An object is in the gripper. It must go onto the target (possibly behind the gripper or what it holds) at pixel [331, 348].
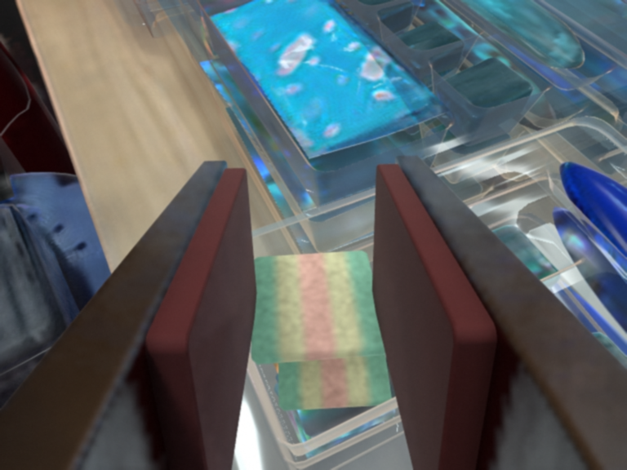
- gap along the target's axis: 16.1 mm
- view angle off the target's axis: 23.3°
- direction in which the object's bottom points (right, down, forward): [0.01, 0.76, 0.65]
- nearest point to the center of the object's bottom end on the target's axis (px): (333, 309)

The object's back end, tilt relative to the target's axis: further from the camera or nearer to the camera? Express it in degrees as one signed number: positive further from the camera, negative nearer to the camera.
13.0
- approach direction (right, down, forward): [0.01, 0.59, 0.81]
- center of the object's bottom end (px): (315, 307)
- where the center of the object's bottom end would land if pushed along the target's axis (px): (315, 346)

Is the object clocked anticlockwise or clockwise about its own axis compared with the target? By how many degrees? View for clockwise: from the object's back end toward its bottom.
1.8° anticlockwise

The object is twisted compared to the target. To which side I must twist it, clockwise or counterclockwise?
Clockwise

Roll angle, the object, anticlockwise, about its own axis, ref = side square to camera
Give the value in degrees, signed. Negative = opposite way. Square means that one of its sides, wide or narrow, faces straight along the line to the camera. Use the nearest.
4.4

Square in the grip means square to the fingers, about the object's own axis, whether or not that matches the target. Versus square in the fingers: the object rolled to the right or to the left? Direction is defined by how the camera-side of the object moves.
right
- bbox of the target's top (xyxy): [276, 296, 393, 408]
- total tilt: 13.0°
